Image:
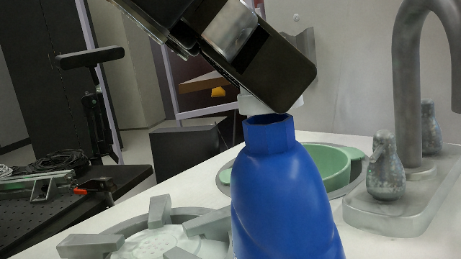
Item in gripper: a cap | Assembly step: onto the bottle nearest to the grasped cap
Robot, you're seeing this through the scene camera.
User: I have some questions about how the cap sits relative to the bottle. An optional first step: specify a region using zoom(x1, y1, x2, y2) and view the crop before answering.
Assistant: zoom(220, 60, 320, 160)
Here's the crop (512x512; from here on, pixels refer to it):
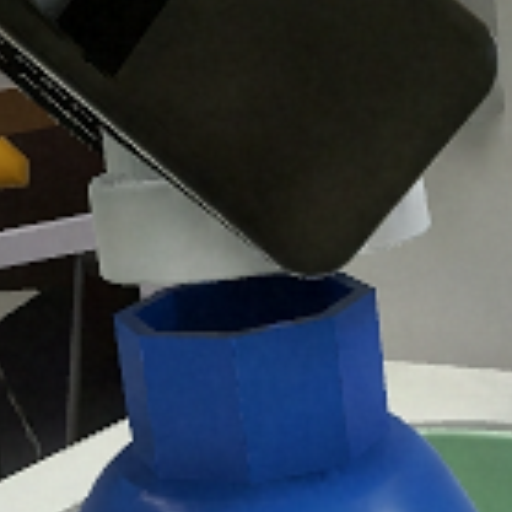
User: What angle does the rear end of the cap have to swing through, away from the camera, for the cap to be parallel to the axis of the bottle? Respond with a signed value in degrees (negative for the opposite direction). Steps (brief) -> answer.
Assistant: If it were straight, the cap would be seen about 77° from end-on
It's seen about 84° from end-on
Its rear end leans 84 - 77 = 7° away from the camera, so its bottom points toward the camera
=> -7
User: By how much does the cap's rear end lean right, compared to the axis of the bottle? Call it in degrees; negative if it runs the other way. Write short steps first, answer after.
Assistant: Bottom at [264, 254]
10 mm back along its center line: [244, 125]
If it were straight, that would be at [248, 126]
The difference has a component of 3.8 px left
At about 13.33 px/mm, that's 3.8 / 13.33 = 0.3 mm
Its rear end leans asin(0.3 / 10) = 2° that way, so its bottom points right
=> -2
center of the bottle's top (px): [242, 301]
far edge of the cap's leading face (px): [262, 237]
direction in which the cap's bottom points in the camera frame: [0.17, 0.97, 0.15]
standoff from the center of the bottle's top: 3.1 mm
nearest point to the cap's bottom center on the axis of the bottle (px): [237, 261]
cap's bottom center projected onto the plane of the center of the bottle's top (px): [269, 294]
